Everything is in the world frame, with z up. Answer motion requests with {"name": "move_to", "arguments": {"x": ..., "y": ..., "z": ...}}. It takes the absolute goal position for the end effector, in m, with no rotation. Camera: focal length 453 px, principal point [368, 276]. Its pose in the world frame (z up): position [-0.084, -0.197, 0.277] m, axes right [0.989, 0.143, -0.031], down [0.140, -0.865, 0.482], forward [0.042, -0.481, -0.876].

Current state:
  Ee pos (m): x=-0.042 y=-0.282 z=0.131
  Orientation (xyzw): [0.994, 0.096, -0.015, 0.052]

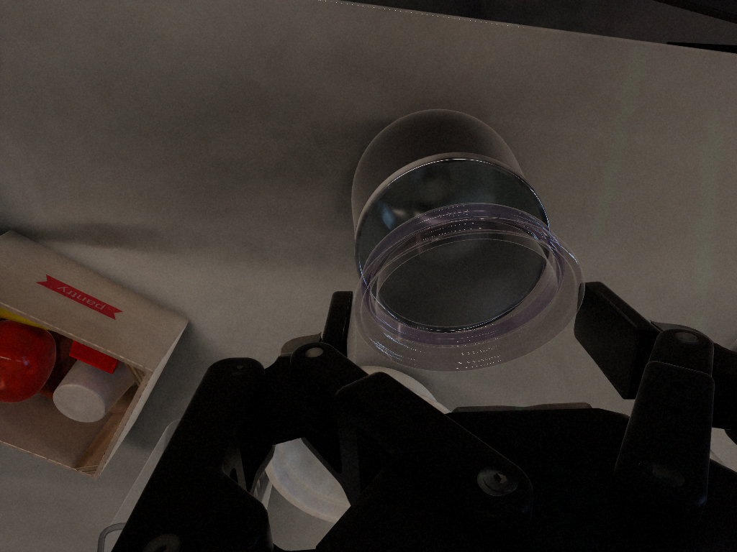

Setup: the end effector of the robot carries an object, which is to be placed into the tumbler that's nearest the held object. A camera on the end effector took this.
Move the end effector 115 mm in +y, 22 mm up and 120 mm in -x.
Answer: {"name": "move_to", "arguments": {"x": -0.162, "y": -0.167, "z": 0.153}}
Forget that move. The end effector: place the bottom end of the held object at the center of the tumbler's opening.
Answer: {"name": "move_to", "arguments": {"x": -0.042, "y": -0.282, "z": 0.113}}
